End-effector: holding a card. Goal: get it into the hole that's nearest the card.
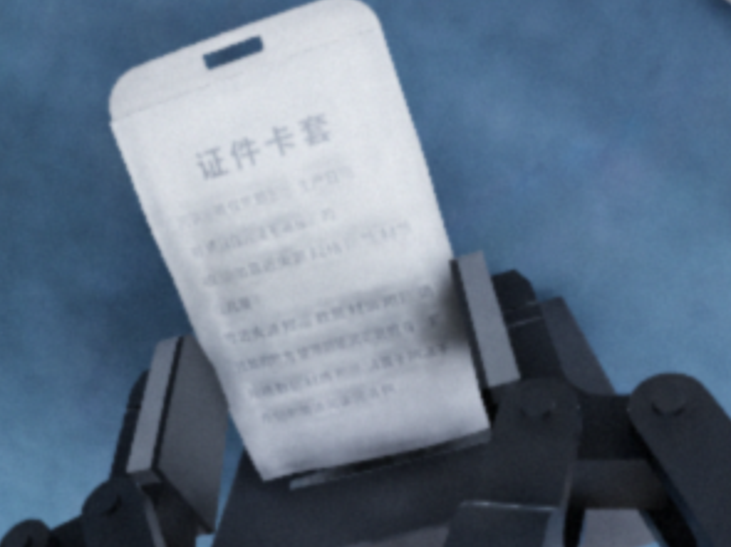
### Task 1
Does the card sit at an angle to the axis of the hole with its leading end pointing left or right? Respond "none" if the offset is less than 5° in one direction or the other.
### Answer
none
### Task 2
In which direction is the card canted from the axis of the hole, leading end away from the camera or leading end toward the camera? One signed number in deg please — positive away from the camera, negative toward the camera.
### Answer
-1
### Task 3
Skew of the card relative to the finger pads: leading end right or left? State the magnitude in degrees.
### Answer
0°
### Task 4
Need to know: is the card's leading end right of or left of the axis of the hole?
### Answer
Left
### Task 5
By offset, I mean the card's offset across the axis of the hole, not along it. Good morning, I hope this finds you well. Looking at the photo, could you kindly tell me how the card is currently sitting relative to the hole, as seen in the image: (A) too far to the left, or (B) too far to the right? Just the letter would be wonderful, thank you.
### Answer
A
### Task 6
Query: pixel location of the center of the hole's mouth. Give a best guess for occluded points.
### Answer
[425, 450]
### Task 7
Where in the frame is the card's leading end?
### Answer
[379, 455]
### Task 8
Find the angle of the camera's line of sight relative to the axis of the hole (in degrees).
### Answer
57°
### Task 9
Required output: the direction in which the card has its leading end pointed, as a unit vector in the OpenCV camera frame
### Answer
[0.31, 0.91, 0.28]
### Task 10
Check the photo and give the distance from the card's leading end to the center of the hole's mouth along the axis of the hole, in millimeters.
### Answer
2.9 mm
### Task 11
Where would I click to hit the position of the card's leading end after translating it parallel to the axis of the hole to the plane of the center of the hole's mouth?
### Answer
[383, 465]
